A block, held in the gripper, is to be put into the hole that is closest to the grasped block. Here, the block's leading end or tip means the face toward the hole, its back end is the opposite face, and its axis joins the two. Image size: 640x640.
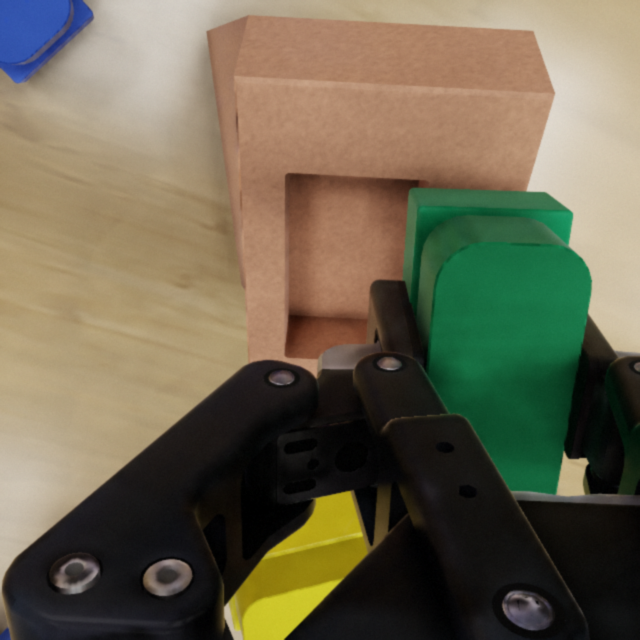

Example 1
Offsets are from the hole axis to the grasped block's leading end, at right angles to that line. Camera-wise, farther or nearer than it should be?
Nearer

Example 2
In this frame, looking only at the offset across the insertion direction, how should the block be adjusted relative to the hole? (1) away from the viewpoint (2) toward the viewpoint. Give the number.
1

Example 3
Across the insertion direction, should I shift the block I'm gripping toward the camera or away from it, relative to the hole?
I should shift it away from the camera.

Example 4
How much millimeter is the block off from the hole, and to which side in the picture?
28.1 mm to the right

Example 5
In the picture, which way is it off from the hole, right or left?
right

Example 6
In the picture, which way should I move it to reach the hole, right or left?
left

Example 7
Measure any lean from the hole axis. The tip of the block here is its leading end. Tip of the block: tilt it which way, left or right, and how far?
4° to the right

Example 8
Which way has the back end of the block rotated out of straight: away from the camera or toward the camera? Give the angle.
Toward the camera, 25°

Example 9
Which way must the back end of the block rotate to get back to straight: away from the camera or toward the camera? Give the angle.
Away from the camera, 25°

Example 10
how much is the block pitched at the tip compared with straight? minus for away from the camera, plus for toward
-25°
